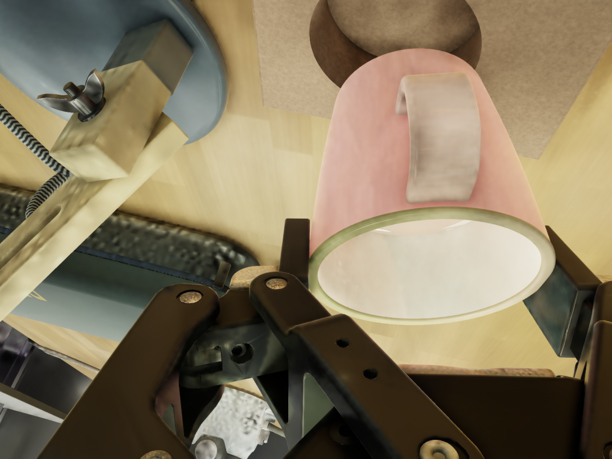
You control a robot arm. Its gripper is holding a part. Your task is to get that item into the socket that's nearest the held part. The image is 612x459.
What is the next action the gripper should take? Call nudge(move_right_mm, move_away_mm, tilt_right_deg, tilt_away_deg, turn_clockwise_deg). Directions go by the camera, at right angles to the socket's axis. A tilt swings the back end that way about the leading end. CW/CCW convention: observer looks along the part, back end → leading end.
nudge(-9.8, -4.3, -13, 3, 0)
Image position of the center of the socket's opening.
[392, 46]
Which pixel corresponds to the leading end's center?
[407, 105]
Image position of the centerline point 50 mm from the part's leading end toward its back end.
[420, 229]
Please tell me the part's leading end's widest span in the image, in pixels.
150 px
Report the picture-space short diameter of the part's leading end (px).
105 px
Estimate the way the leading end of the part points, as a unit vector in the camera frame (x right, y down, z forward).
[0.03, -0.85, 0.53]
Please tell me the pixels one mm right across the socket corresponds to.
2.8
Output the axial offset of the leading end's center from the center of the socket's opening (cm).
2.14 cm
